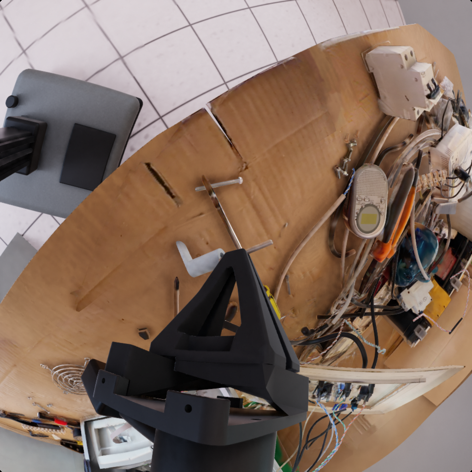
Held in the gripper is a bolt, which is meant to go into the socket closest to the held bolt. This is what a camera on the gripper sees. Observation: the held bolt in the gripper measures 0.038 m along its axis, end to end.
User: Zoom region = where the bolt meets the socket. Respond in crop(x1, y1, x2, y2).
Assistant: crop(180, 220, 280, 320)
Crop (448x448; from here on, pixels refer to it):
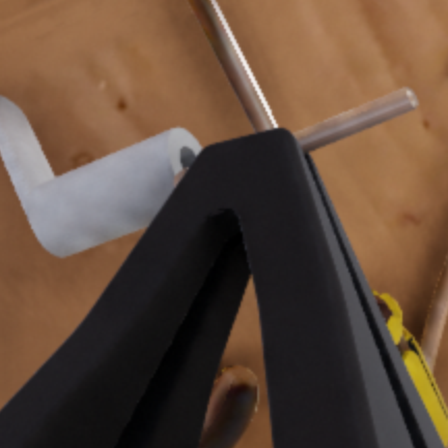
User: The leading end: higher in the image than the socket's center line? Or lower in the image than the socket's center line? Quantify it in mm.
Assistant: Lower, 3.0 mm
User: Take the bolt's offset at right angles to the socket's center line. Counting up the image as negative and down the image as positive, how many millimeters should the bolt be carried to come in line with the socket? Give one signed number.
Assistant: -3.0 mm
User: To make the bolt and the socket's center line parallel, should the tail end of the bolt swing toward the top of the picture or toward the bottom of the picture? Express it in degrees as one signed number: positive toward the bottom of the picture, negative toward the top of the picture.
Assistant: 0.7
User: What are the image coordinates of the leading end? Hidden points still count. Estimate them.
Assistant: (178, 191)
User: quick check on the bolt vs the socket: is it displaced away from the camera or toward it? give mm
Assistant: toward the camera, 7.7 mm
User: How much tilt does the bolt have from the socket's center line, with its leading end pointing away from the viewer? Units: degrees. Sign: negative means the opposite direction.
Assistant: -3.5
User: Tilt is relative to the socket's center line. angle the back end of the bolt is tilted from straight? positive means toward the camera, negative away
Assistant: -3.5°
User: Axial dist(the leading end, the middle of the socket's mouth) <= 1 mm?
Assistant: Yes
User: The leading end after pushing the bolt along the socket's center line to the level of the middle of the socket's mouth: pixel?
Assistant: (177, 192)
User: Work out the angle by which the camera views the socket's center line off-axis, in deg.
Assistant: 64.1 degrees
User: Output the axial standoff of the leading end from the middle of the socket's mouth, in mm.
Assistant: 0.3 mm
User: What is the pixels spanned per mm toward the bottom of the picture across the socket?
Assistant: 6.4
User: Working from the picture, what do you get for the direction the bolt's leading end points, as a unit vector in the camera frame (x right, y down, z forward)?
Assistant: [-0.87, 0.39, 0.30]
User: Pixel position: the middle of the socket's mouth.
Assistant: (191, 165)
